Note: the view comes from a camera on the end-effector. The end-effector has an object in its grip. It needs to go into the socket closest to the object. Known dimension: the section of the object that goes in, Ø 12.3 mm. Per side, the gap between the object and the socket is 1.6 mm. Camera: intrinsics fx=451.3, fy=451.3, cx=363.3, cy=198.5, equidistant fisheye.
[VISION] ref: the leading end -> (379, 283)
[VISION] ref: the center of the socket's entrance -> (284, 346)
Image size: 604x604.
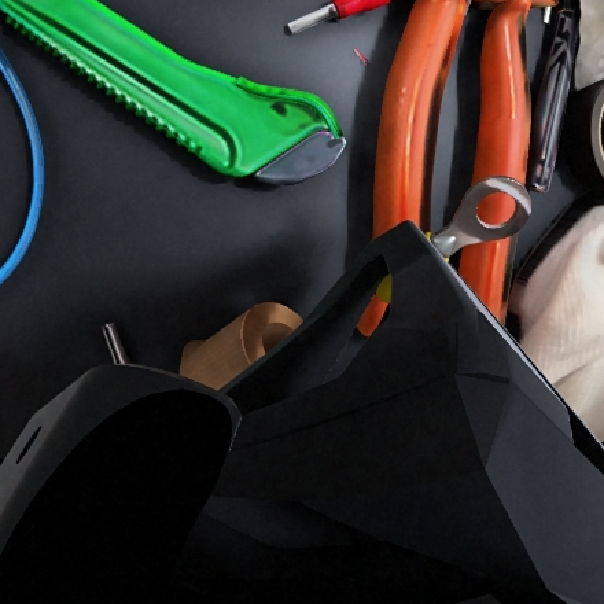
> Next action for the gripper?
Tilt the object's tail end 3° closer to the camera, pivoting on its leading end. Shift the object 9.9 mm closer to the camera. Then slide it straight in.
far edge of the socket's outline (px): (299, 337)
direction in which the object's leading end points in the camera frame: [-0.75, 0.55, 0.37]
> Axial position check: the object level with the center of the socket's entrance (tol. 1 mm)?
no
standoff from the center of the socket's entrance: 31.7 mm
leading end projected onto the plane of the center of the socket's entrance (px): (301, 332)
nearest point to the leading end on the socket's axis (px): (365, 297)
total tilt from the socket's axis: 3°
